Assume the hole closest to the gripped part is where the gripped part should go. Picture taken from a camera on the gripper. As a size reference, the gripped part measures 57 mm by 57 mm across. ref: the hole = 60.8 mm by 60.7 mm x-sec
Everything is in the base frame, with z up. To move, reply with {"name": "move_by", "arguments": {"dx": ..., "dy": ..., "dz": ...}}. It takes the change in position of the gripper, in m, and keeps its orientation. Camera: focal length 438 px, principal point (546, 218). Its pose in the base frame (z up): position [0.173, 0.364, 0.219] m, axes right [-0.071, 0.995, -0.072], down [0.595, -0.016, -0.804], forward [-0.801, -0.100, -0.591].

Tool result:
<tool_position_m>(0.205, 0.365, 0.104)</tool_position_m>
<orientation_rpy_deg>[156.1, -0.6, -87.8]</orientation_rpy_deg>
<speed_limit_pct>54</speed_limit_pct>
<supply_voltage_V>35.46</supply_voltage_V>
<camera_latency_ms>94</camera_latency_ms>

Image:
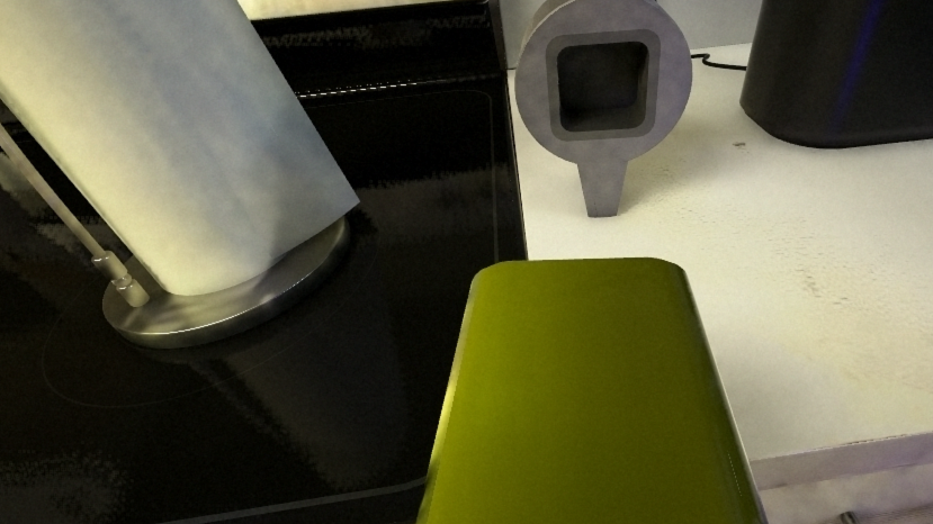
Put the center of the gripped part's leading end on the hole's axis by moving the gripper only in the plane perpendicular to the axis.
{"name": "move_by", "arguments": {"dx": -0.001, "dy": 0.025, "dz": -0.006}}
